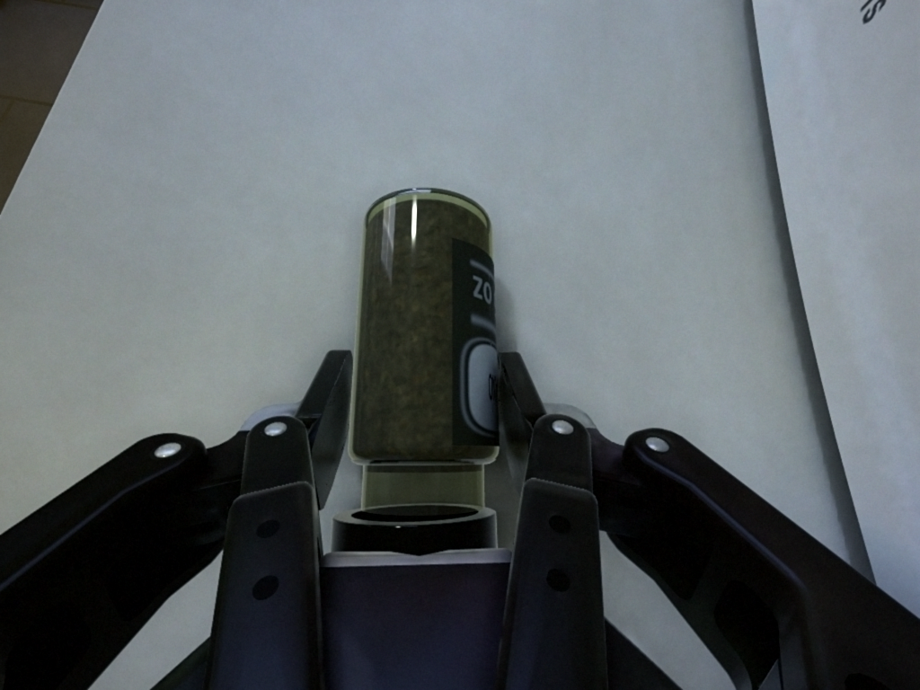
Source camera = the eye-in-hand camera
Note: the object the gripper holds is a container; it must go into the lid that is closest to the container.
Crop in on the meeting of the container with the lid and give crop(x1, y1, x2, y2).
crop(170, 210, 650, 690)
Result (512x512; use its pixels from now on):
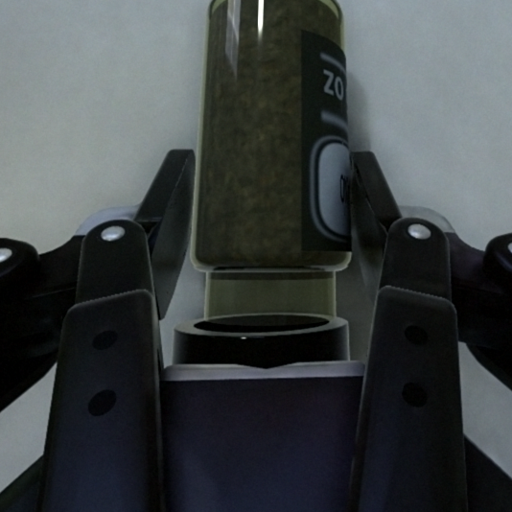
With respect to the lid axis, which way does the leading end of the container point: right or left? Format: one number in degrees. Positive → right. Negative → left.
-1
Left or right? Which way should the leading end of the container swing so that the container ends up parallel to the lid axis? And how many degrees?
1° right
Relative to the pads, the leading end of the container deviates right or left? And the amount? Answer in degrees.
0°
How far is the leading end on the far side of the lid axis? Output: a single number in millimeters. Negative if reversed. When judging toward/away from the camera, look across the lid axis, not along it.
1.6
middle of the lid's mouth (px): (262, 322)
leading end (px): (270, 316)
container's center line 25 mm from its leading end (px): (272, 221)
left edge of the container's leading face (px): (204, 318)
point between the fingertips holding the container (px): (273, 175)
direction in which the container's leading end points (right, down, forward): [0.01, 0.96, -0.26]
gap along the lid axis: 1.1 mm
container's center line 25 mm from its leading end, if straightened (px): (271, 221)
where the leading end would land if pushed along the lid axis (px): (270, 321)
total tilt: 1°
